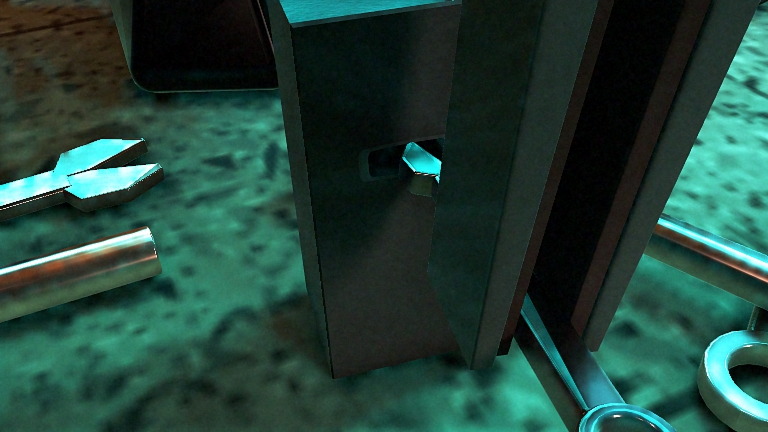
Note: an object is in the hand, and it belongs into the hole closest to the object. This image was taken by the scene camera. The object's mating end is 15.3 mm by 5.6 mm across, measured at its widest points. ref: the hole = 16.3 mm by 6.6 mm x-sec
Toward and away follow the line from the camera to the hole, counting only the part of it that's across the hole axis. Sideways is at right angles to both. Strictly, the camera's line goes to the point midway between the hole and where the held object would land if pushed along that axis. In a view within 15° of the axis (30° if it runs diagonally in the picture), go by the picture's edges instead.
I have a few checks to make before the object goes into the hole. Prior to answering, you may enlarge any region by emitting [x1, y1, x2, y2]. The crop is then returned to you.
[370, 60, 560, 250]
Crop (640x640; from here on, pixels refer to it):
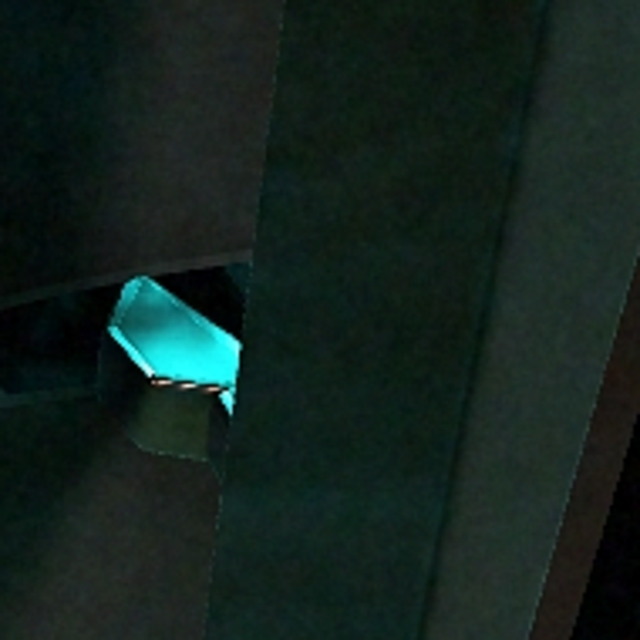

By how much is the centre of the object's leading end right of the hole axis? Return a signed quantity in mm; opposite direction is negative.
+4.0

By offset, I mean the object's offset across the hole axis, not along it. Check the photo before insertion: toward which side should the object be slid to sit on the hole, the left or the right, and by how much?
The left, 4.0 mm

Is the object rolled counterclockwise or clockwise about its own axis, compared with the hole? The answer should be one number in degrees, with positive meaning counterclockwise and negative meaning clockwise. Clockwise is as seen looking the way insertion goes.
-7

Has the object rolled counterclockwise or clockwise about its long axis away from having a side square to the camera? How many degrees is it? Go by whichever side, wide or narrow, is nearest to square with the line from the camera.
34° clockwise

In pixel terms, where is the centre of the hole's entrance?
x=131, y=329

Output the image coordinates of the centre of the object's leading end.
x=198, y=305

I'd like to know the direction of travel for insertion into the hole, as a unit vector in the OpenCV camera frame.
[-0.27, -0.57, 0.77]

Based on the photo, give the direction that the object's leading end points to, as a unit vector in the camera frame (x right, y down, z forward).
[-0.26, -0.56, 0.78]

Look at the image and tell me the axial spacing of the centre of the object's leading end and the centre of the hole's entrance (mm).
0.6

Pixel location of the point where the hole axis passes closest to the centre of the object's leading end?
x=134, y=334

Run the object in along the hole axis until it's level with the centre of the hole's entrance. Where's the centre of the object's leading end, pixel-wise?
x=195, y=299
